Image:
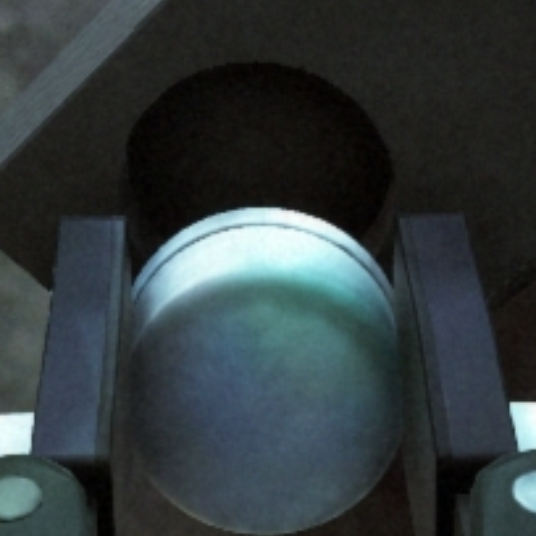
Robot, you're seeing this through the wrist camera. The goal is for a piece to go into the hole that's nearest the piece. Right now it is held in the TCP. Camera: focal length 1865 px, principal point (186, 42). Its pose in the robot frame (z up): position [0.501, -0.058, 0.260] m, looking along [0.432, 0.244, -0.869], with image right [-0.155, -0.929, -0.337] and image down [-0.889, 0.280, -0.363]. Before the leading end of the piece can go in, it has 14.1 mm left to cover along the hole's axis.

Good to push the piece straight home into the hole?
Not yet. Tilt the piece's back end 3.7 degrees to the left and 7.2 degrees away from the viewer, pivoting on its leading end. Move the piece 1.9 mm to the left and 10.4 mm toward the viewer. Then slide it straight in.

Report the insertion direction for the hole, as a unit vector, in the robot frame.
[0.69, 0.07, -0.72]

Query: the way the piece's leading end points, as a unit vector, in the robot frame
[0.61, 0.18, -0.77]
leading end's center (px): (261, 342)
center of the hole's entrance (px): (255, 191)
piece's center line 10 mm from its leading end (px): (265, 380)
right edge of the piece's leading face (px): (403, 352)
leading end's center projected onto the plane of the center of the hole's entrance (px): (266, 280)
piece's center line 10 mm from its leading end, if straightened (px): (258, 392)
